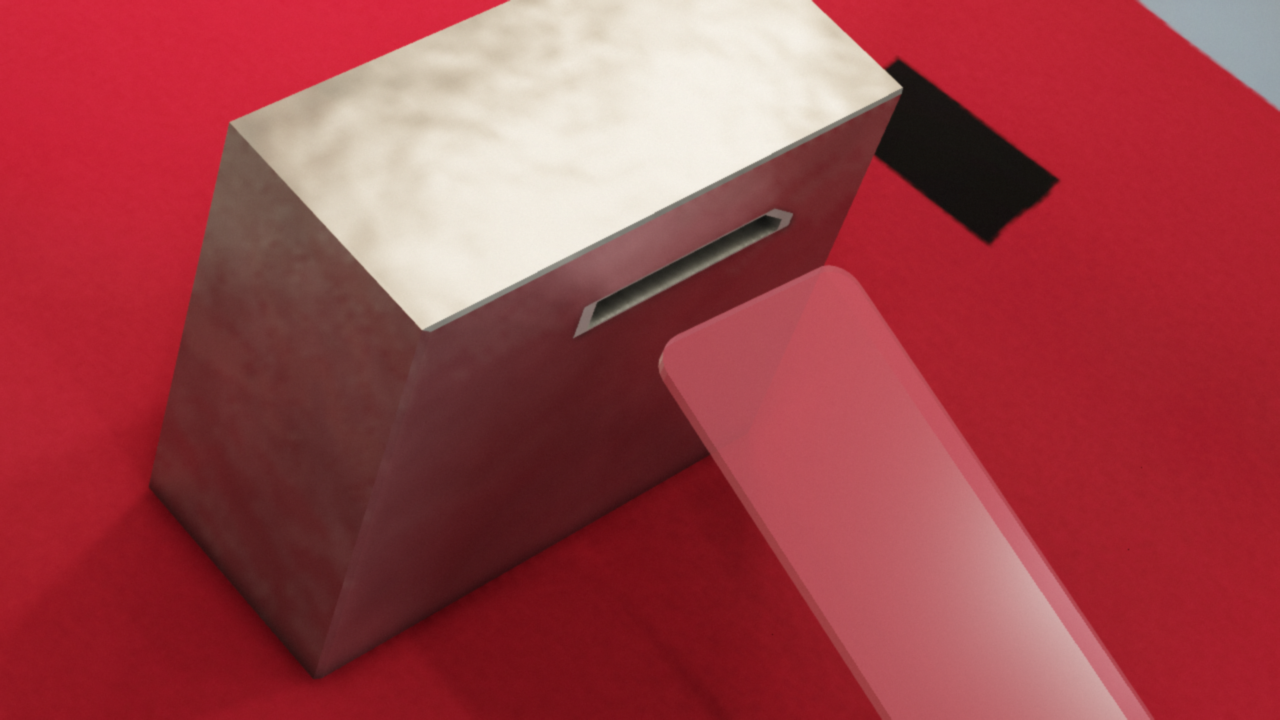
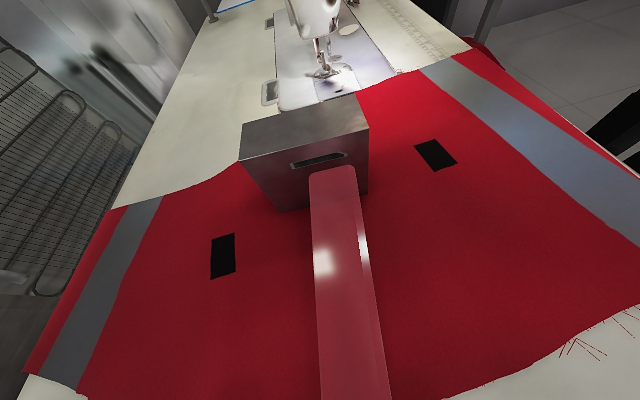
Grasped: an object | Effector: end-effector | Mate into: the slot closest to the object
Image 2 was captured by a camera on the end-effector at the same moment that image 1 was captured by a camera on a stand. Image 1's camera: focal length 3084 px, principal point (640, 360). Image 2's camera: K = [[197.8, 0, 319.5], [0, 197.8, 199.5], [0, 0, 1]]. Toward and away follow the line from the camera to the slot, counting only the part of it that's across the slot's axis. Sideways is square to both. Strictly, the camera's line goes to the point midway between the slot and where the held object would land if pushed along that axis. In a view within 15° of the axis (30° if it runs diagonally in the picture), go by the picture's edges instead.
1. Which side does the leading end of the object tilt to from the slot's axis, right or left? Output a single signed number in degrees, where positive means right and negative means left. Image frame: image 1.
11

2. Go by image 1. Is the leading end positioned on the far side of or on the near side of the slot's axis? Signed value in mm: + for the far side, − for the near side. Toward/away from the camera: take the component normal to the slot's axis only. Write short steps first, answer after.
Image 1: leading end at (748, 304), slot at (689, 264)
Image 2: leading end at (330, 169), slot at (318, 159)
Let g be the gap along the axis, d the offset away from image 1's camera, and s the offset to the right in image 1
s ≈ 2.0 mm
In image 1 it looks 9.8 mm out along the axis: 0.93 g + 0.36 d = 9.8
In image 2 it looks 7.4 mm across the axis (right is positive): 0.7 d + 0.72 s = 7.4
Solving: g = 7.2 mm, d = 8.5 mm
So: 8.5

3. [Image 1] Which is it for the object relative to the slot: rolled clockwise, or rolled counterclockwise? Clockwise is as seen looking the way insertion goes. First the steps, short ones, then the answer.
Across its leading end, its midline runs from (656, 347) to (836, 262)
Matched to the slot, that would run from (662, 339) to (830, 270)
So it's rolled about 9° counterclockwise
So: Counterclockwise

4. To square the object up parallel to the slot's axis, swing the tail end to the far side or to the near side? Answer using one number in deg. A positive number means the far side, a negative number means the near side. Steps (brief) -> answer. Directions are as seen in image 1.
If it were straight, the object would be seen about 70° from end-on
It's seen about 74° from end-on
Its tail end leans 74 - 70 = 4° to the far side, so its leading end points to the near side
So: -4

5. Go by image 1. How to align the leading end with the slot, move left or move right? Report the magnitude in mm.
2.0 mm left

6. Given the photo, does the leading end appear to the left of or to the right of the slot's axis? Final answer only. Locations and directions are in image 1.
Right
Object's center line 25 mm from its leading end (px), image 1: (842, 446)
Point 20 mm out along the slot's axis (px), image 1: (784, 360)
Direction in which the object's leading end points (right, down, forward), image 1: [-0.52, -0.81, 0.28]
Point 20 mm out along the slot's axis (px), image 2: (322, 181)
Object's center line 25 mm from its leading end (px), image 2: (334, 201)
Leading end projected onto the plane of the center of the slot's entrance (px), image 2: (329, 162)
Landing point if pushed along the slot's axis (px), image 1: (715, 270)

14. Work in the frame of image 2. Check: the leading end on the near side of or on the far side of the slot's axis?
Far side
